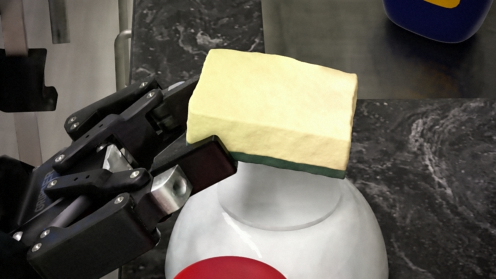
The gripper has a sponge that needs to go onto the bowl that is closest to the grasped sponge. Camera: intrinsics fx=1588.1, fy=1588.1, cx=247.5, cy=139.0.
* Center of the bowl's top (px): (278, 188)
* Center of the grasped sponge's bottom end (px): (271, 130)
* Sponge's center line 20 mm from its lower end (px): (277, 96)
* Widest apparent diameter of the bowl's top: 123 px
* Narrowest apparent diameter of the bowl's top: 74 px
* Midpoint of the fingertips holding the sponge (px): (242, 108)
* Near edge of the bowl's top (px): (278, 227)
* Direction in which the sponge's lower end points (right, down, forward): [-0.13, 0.84, 0.52]
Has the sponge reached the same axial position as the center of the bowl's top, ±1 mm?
No
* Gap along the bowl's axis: 38.1 mm
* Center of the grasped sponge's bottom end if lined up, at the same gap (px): (280, 127)
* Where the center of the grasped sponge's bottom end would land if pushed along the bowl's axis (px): (270, 191)
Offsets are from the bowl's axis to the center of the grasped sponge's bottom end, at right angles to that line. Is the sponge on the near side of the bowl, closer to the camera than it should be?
Yes
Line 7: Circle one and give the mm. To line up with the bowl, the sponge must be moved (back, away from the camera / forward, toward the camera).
Back, away from the camera, 2.6 mm
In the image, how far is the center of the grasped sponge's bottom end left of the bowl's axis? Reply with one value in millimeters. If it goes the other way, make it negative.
4.4
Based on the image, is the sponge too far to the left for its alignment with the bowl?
Yes
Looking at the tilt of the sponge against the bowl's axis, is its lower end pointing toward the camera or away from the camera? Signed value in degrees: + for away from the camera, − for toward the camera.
-4
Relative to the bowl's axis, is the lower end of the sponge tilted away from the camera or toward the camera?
Toward
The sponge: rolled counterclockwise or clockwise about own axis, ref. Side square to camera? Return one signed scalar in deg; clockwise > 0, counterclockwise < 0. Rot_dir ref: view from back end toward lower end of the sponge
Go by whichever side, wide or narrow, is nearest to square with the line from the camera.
2
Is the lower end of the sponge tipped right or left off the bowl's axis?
Left
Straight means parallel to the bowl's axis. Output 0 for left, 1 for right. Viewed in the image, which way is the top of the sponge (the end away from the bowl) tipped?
1
